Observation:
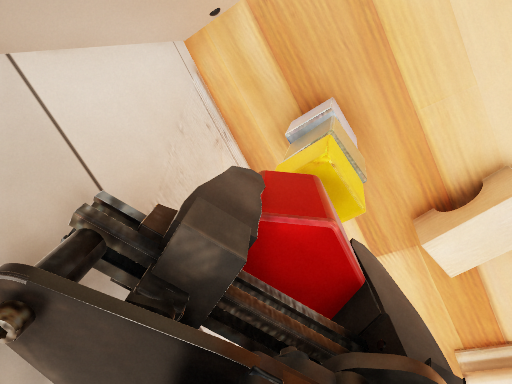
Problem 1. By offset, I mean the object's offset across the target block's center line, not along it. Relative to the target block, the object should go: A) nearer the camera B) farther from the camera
A
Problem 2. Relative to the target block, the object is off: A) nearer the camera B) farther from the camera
B
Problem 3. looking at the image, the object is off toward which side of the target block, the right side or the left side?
the left side
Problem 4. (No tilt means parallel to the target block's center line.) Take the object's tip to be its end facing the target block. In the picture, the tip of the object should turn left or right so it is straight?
right
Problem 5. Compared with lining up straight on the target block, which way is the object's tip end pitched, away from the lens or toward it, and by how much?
Away from the lens, 8°
